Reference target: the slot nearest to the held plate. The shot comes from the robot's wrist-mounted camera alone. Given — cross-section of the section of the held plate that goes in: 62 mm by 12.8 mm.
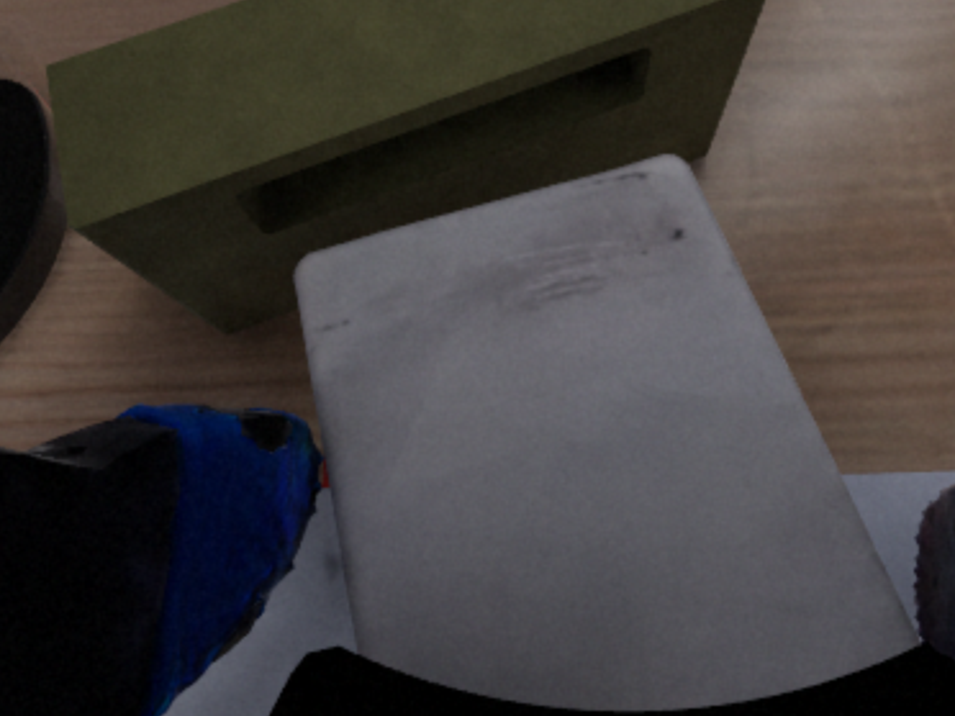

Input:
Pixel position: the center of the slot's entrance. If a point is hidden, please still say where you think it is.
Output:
(453, 143)
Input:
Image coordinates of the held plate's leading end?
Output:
(492, 214)
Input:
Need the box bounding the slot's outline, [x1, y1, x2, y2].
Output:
[230, 44, 653, 236]
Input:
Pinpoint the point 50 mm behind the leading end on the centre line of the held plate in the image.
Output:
(603, 556)
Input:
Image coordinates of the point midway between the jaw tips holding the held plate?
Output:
(598, 481)
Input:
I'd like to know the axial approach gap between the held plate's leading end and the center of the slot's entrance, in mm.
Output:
12 mm
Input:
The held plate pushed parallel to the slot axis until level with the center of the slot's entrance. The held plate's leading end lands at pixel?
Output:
(467, 151)
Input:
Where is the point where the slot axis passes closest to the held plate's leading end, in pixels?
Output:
(479, 208)
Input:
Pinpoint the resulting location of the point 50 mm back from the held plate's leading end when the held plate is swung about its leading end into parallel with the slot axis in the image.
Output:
(626, 550)
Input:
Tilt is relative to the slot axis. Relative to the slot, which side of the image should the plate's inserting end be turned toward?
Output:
Left
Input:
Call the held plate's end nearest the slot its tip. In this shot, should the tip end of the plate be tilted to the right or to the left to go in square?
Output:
It should be tilted to the left.
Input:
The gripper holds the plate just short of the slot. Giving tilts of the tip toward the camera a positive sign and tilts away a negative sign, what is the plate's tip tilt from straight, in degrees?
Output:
-6.3°
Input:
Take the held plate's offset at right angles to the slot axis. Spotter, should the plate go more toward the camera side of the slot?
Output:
Yes
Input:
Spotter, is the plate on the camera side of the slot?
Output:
No
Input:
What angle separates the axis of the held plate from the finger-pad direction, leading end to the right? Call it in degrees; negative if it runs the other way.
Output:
-23.0
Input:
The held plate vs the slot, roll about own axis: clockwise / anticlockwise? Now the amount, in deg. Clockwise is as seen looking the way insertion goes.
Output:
Clockwise, 3.4 degrees
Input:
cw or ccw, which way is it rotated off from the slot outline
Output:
cw
